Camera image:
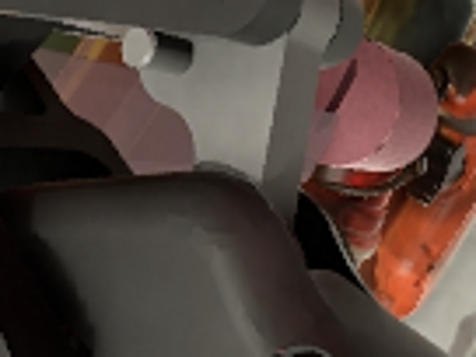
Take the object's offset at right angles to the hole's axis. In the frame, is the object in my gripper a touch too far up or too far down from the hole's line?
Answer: down

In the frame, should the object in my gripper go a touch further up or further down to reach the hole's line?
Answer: up
